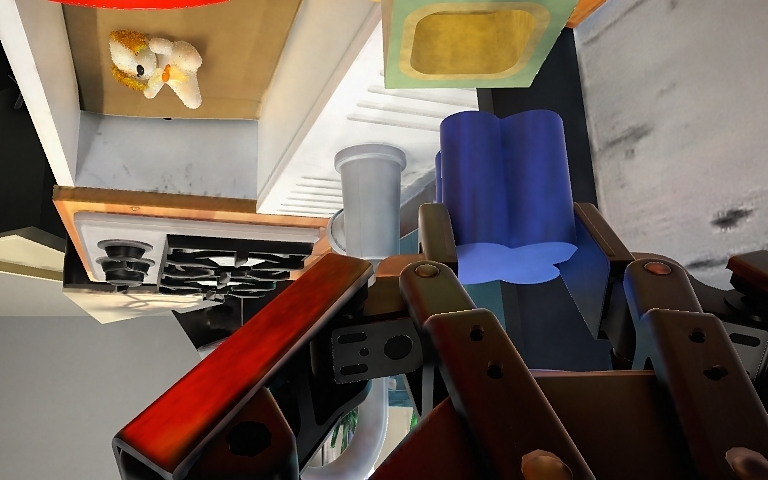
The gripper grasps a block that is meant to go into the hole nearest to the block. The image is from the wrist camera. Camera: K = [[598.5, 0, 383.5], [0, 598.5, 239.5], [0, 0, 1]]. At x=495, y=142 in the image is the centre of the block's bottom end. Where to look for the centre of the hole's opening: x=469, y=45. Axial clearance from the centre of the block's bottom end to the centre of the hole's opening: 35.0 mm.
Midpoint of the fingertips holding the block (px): x=502, y=231
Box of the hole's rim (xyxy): [407, 9, 543, 74]
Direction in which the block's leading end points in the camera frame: [0.00, -0.93, 0.37]
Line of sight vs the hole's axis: 59°
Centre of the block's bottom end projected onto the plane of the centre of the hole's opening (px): x=486, y=39
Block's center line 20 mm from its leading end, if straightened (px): x=500, y=205
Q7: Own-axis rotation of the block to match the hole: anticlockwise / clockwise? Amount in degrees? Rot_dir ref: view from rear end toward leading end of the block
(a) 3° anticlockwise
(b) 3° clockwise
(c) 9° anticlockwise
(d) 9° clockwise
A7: b
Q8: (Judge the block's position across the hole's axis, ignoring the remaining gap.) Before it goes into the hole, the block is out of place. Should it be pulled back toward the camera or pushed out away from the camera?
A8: Pushed out
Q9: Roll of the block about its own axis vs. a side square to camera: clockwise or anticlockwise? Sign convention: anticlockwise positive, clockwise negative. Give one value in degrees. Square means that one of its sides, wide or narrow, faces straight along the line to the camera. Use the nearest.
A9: -11
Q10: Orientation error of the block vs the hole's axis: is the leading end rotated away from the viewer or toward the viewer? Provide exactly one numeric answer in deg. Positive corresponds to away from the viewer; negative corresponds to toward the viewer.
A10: 8
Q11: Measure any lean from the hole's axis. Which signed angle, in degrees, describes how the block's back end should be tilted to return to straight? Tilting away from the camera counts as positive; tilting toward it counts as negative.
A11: +8°
